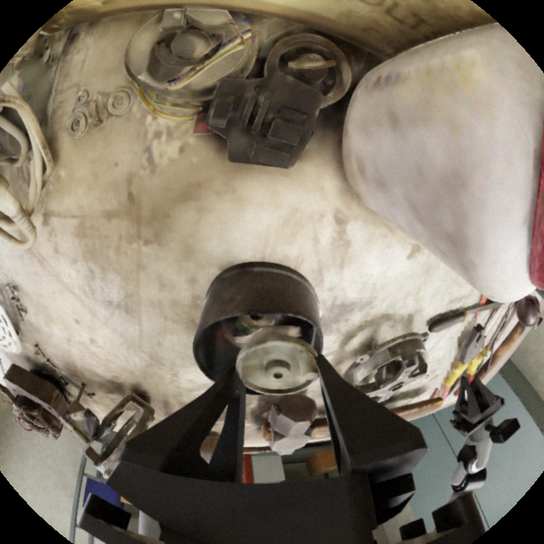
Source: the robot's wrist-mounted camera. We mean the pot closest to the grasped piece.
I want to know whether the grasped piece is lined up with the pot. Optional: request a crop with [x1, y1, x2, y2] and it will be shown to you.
[100, 220, 350, 470]
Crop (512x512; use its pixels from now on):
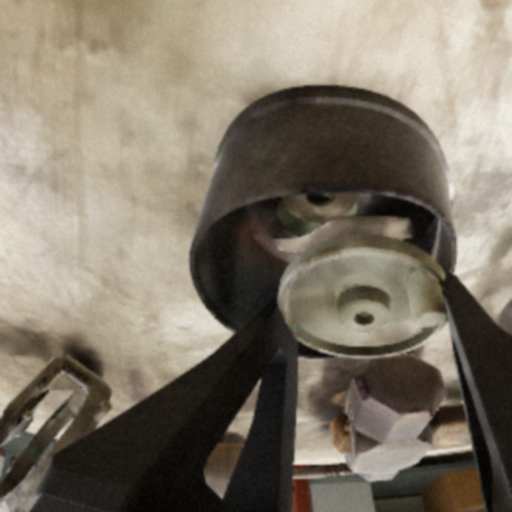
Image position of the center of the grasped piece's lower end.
(363, 295)
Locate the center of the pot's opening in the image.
(324, 289)
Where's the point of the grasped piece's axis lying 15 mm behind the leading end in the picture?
(362, 341)
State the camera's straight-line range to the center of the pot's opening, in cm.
12.9 cm
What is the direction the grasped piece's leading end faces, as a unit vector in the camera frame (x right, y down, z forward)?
[0.04, -0.43, 0.90]
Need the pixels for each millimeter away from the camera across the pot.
2.3
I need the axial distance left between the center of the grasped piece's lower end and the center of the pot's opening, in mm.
4 mm
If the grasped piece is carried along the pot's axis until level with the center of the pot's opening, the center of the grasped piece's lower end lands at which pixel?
(361, 284)
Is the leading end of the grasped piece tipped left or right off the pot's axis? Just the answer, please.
right
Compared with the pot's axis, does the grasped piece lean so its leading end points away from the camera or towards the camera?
away
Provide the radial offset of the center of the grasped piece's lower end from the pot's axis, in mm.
10 mm
